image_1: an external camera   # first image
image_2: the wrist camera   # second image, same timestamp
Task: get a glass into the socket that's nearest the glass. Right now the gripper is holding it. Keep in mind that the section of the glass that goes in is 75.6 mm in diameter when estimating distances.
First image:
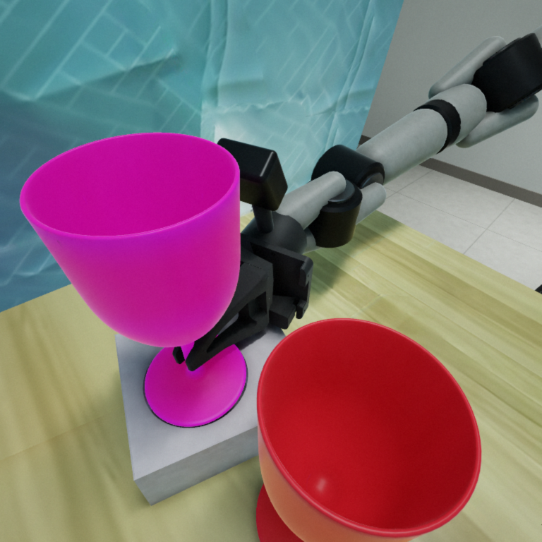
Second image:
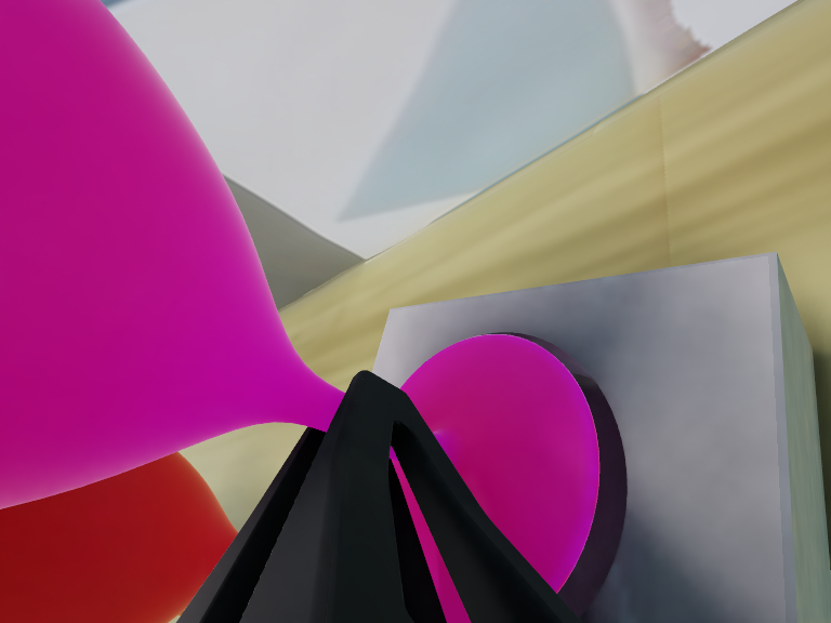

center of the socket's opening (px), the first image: [196, 375]
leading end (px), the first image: [196, 375]
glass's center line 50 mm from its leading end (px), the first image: [186, 338]
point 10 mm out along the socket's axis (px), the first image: [195, 368]
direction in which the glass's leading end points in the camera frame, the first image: [-0.02, 0.71, 0.70]
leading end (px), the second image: [460, 466]
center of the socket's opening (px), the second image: [471, 470]
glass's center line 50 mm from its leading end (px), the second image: [302, 398]
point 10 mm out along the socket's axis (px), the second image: [447, 462]
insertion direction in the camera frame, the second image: [0.67, 0.42, 0.61]
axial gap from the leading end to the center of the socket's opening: 2.8 mm
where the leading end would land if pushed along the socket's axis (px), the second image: [466, 469]
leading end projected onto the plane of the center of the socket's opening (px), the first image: [197, 377]
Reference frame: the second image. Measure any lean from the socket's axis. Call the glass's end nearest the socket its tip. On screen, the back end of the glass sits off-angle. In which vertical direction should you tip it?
Down
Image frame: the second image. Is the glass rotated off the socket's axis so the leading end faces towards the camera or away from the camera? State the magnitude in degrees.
towards, 3.0°
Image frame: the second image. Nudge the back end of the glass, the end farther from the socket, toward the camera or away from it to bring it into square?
Toward the camera
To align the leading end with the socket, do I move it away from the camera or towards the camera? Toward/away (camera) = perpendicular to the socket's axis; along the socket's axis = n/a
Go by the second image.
towards
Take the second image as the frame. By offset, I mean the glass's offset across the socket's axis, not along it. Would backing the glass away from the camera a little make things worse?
Yes
